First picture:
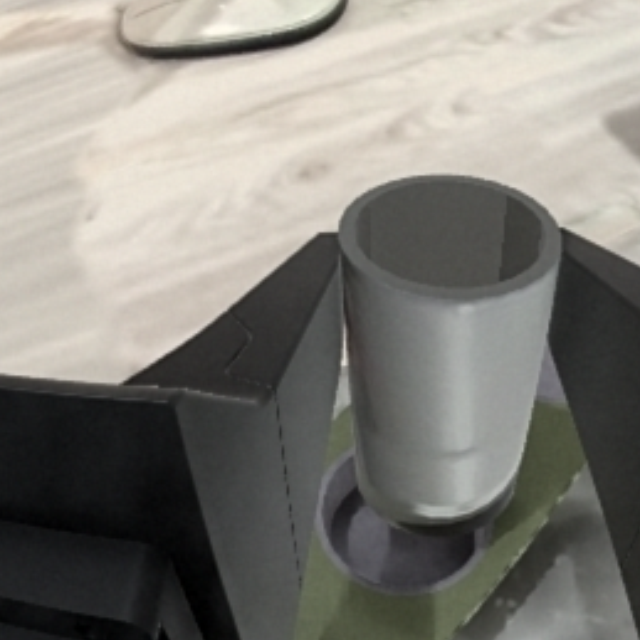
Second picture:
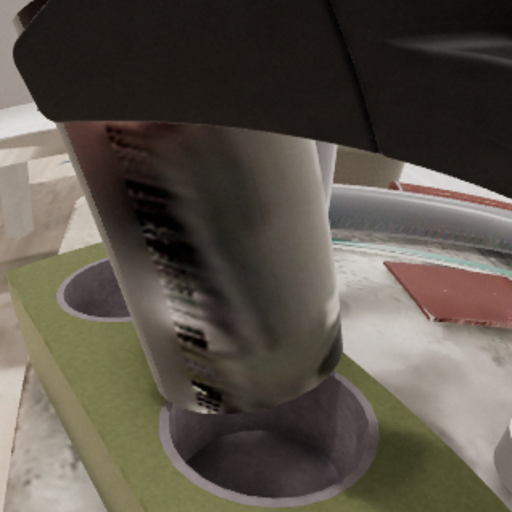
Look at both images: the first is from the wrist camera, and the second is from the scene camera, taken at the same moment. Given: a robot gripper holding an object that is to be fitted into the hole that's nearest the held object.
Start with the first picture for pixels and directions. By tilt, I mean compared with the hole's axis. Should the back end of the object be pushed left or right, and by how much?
Right, 2°
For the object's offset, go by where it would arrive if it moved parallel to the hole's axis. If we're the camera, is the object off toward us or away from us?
away from us
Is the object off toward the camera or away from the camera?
away from the camera
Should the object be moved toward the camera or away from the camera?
toward the camera
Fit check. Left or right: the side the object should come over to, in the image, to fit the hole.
Left
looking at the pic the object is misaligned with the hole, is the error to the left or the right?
to the right
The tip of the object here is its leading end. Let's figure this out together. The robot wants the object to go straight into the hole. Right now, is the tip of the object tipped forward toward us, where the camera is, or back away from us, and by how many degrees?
Forward toward us, 13 degrees.
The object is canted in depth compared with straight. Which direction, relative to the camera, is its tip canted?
Toward the camera
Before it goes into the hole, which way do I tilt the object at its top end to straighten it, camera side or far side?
Camera side
